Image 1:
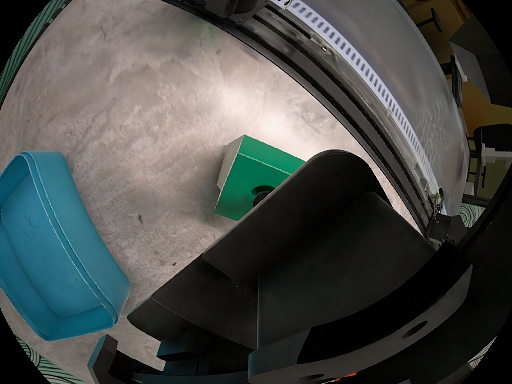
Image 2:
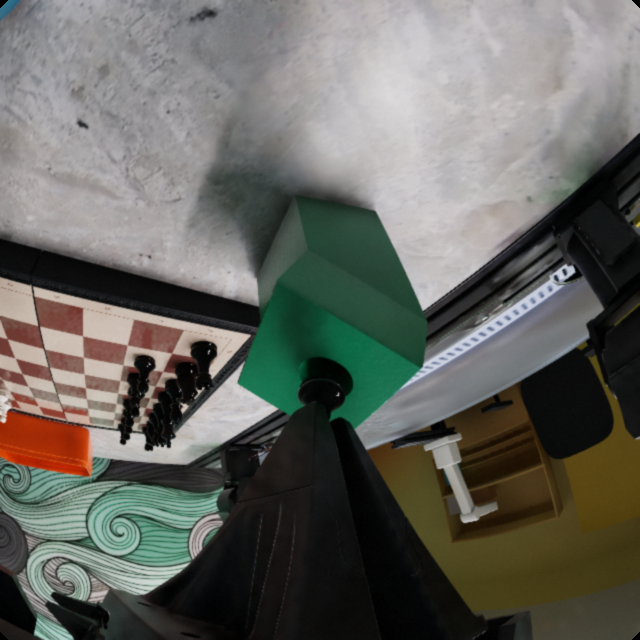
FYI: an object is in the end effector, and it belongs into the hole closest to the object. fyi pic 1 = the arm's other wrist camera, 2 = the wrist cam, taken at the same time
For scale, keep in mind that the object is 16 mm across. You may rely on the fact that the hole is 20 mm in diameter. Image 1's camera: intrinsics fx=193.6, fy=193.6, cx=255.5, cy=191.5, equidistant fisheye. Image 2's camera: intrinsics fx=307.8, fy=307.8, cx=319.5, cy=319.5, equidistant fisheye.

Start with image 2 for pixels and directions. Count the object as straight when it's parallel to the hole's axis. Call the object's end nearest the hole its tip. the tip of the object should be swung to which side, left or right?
right

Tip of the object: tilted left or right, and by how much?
Left by 15.9°
